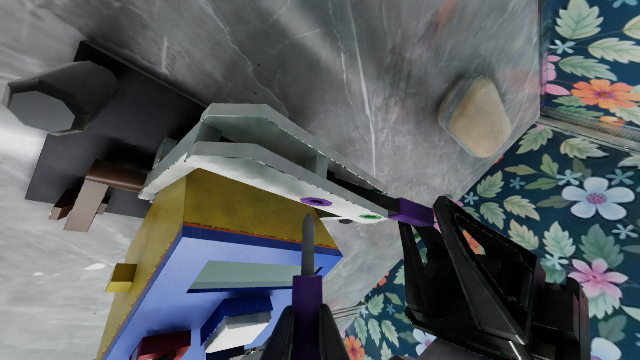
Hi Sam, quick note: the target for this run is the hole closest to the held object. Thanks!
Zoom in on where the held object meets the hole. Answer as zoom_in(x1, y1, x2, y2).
zoom_in(260, 180, 370, 290)
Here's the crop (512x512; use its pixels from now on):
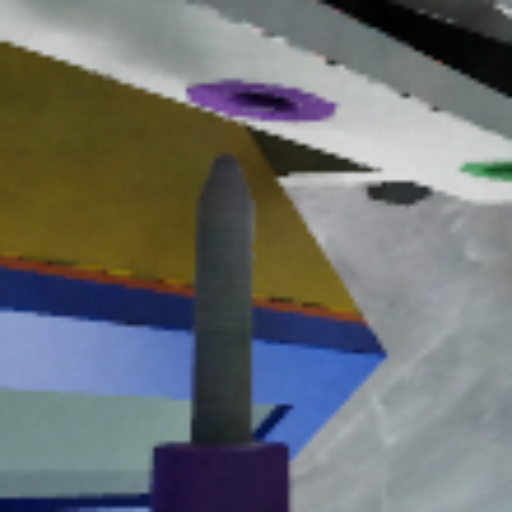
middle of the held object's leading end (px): (225, 157)
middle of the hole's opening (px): (261, 103)
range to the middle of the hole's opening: 10.9 cm
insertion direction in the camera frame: [0.11, -0.93, 0.35]
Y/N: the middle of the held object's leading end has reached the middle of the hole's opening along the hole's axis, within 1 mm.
no
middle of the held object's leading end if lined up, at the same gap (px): (253, 165)
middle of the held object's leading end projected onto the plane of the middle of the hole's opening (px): (234, 92)
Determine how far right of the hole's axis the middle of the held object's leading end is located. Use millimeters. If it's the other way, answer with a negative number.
-3.2
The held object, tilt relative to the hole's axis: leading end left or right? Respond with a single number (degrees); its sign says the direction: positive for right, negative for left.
-7
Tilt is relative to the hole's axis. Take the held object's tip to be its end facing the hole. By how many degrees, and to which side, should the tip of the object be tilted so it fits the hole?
7° to the right
